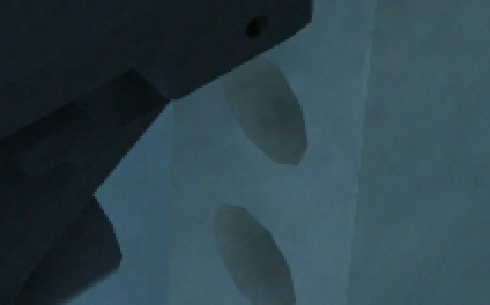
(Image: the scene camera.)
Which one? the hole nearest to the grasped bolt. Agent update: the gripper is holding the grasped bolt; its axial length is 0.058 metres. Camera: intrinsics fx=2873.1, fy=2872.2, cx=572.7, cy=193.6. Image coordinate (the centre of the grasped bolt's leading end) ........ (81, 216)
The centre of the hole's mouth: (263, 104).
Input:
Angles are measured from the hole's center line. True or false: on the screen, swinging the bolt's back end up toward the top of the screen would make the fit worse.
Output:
False

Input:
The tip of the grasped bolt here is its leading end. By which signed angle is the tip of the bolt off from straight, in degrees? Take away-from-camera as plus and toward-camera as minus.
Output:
-4°

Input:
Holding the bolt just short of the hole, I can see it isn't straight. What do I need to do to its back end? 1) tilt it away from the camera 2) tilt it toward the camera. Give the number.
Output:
2

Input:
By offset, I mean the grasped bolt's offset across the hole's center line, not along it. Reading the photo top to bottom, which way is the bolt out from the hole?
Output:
Toward the bottom

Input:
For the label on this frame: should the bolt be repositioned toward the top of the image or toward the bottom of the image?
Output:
Top

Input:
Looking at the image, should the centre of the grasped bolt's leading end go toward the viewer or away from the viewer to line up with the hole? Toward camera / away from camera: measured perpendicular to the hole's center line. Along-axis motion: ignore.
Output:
Away

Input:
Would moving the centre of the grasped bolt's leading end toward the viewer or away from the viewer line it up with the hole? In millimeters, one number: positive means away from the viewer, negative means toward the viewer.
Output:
5
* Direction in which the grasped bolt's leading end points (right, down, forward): [0.73, -0.50, 0.47]
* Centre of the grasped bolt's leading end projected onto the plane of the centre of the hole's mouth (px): (283, 105)
